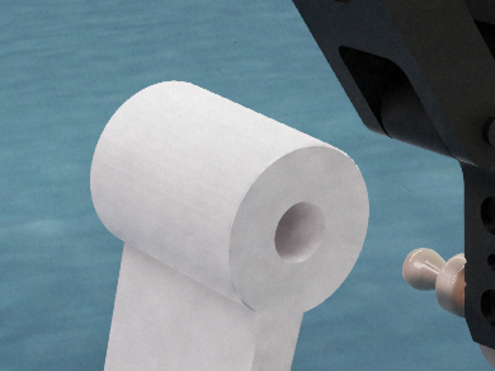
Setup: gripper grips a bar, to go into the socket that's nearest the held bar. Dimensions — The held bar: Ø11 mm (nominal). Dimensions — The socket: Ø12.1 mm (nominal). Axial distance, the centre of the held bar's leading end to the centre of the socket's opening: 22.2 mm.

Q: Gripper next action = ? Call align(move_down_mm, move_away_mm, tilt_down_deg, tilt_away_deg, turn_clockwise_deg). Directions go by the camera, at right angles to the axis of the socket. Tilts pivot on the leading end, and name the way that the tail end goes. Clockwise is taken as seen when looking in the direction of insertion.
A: align(3.6, -7.7, 3, 0, 0)
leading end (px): [412, 265]
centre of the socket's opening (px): [300, 232]
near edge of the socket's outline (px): [278, 221]
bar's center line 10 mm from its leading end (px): [451, 280]
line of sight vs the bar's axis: 47°
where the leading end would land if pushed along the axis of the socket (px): [335, 227]
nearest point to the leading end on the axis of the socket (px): [377, 270]
